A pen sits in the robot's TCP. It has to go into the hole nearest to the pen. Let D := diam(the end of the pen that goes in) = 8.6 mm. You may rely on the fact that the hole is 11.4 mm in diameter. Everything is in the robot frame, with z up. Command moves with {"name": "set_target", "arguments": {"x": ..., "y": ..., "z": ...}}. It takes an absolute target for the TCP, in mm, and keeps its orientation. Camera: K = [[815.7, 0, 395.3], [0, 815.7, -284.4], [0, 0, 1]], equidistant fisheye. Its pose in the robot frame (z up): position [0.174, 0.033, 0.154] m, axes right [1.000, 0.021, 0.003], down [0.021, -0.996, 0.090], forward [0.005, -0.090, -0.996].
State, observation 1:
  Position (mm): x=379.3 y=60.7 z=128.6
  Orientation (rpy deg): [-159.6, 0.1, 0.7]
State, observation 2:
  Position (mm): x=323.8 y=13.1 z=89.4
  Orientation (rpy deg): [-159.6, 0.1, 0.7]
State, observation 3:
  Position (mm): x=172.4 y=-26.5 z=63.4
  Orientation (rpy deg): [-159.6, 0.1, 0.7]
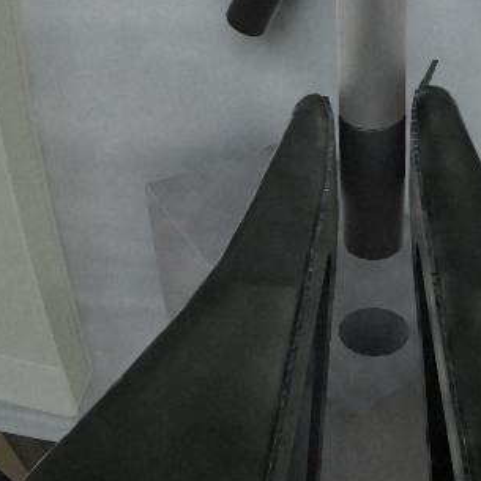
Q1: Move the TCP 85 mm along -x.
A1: {"name": "set_target", "arguments": {"x": 87.4, "y": -26.5, "z": 63.4}}
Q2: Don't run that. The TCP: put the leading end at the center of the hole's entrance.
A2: {"name": "set_target", "arguments": {"x": 172.6, "y": -51.2, "z": 59.4}}
